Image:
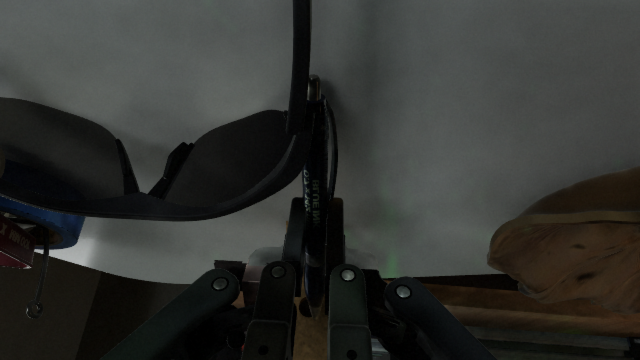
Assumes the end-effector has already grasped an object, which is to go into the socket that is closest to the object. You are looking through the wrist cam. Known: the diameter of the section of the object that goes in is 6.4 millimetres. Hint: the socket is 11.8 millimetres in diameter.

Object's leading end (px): (315, 318)
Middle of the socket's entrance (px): (308, 306)
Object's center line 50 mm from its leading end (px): (315, 260)
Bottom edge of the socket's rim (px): (308, 317)
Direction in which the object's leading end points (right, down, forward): [0.00, 0.78, 0.62]
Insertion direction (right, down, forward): [-0.07, 0.45, 0.89]
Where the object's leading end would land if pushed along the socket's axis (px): (314, 320)
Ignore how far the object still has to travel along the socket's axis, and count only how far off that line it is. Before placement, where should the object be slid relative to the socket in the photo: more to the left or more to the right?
It should be slid more to the left.
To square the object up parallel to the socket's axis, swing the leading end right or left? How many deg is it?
Left, 3 degrees
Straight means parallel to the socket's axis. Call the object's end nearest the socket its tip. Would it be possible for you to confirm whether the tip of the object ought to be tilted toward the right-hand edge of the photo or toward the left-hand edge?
It ought to be tilted toward the left-hand edge.
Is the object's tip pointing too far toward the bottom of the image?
Yes
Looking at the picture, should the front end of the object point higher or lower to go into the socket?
higher
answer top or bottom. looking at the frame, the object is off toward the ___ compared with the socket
bottom
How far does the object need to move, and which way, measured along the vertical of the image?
7.5 mm toward the top
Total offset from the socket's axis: 8.3 mm
